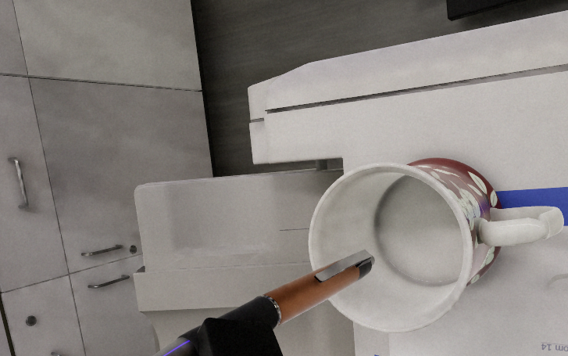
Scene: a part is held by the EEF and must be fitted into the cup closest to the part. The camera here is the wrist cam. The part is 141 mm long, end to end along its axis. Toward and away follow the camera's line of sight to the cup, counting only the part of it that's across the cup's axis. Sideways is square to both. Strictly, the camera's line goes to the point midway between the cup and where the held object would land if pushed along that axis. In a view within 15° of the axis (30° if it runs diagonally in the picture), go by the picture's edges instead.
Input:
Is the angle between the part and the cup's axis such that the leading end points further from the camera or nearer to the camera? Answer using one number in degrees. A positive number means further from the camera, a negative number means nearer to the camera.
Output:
0
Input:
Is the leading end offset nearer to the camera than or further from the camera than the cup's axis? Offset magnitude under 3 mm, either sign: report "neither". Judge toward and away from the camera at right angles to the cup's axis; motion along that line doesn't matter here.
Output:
Nearer
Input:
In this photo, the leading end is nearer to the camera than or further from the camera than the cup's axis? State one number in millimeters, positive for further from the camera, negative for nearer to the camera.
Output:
-5
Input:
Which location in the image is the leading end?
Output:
(369, 260)
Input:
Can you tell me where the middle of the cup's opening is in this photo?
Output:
(383, 249)
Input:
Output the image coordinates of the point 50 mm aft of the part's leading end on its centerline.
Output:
(317, 286)
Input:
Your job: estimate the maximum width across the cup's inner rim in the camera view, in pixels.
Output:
163 px
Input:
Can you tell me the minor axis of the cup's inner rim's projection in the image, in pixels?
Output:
149 px
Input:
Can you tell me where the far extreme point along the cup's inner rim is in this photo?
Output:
(322, 281)
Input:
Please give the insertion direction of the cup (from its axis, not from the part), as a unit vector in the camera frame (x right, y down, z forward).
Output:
[0.52, -0.23, 0.82]
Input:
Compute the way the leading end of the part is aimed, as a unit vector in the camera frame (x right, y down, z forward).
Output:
[0.52, -0.23, 0.82]
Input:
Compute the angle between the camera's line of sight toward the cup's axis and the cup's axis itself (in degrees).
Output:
25°
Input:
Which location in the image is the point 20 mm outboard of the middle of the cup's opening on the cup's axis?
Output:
(368, 257)
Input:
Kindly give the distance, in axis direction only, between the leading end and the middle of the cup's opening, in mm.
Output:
31 mm
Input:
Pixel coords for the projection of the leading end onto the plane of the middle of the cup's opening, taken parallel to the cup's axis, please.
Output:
(392, 247)
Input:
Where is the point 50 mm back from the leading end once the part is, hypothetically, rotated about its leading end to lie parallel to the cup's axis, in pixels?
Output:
(318, 287)
